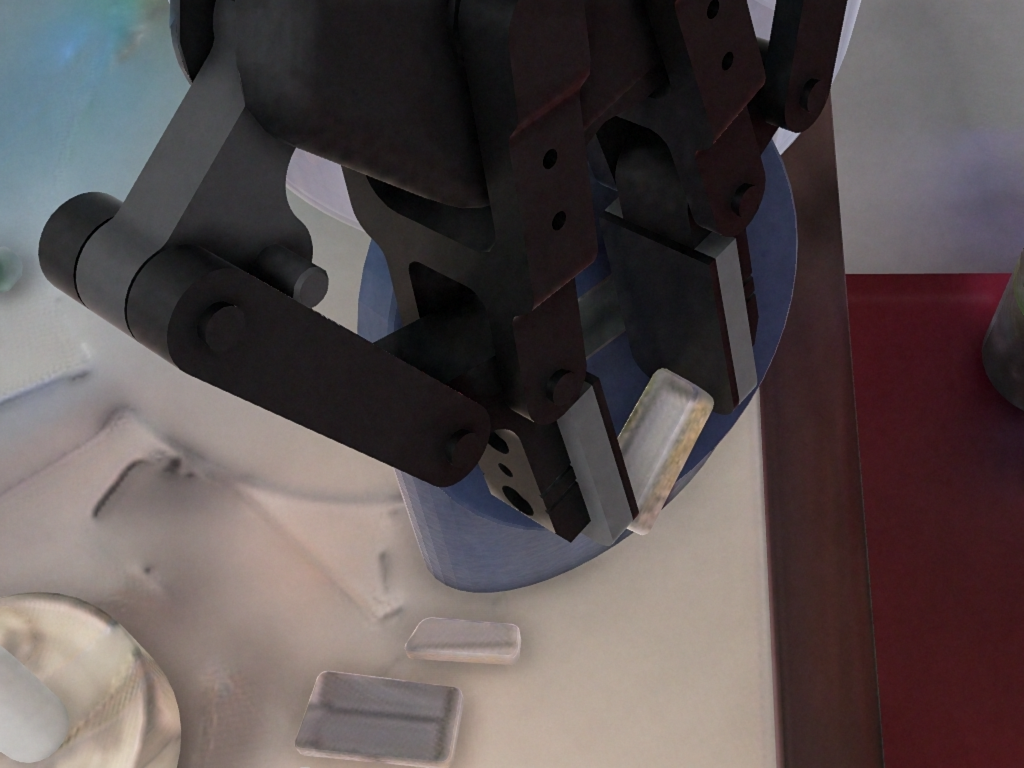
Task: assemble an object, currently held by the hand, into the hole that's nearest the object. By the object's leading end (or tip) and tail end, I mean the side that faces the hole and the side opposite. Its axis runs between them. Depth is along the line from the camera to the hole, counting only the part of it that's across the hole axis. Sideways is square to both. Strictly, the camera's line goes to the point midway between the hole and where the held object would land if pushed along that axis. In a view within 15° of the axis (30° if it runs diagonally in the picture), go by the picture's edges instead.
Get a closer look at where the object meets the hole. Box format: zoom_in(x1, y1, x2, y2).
zoom_in(350, 160, 840, 650)
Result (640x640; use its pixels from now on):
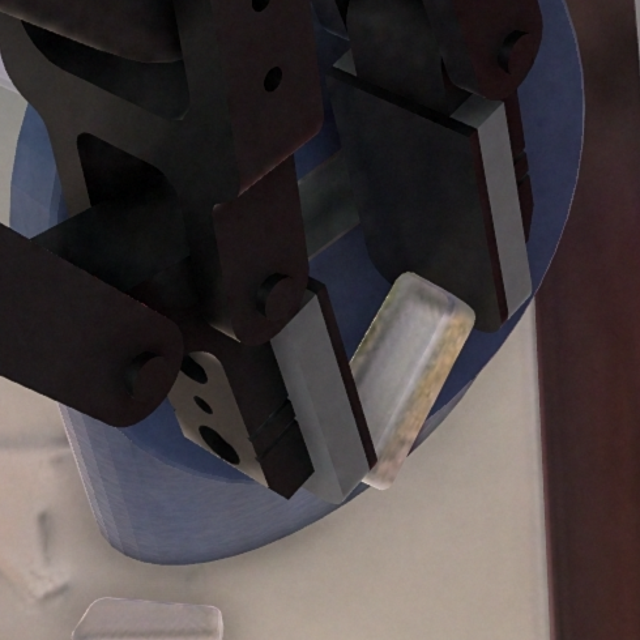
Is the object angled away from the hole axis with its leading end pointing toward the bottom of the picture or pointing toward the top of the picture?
Down
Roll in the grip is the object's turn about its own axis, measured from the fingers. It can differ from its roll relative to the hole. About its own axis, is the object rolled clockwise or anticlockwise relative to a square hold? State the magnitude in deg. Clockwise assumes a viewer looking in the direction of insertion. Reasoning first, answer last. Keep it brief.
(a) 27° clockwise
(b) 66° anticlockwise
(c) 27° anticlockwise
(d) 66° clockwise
Across its leading end, its midline runs from [317, 445] to [403, 277]
Square in the fingers, that would run from [298, 425] to [420, 299]
So it's rolled about 27° anticlockwise
Answer: c
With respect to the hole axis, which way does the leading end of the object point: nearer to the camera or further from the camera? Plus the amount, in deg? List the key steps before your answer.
Leading end at [360, 361]
10 mm back along its center line: [417, 388]
If it were straight, that would be at [405, 391]
The difference has a component of 9.0 px further from the camera
At about 5.61 px/mm, that's 9.0 / 5.61 = 1.6 mm
Its tail end leans asin(1.6 / 10) = 9° that way, so its leading end points nearer to the camera
Answer: Nearer, 9°
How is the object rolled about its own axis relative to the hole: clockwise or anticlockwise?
Anticlockwise
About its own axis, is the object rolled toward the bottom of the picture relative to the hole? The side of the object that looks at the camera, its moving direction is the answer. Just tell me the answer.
Yes
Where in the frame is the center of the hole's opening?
[339, 194]
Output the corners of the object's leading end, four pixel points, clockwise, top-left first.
[391, 269], [415, 284], [330, 452], [304, 439]
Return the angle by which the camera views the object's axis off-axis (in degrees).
53°
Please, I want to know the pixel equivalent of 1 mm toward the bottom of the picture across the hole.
7.4
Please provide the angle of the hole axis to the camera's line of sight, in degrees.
40°
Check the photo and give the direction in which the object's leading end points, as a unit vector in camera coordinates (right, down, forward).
[-0.67, -0.32, 0.67]
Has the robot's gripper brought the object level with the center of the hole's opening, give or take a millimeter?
No
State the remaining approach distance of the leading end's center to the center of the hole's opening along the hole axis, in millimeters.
17.3 mm
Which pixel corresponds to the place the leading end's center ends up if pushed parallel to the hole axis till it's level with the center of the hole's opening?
[288, 313]
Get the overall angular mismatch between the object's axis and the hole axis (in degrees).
11°
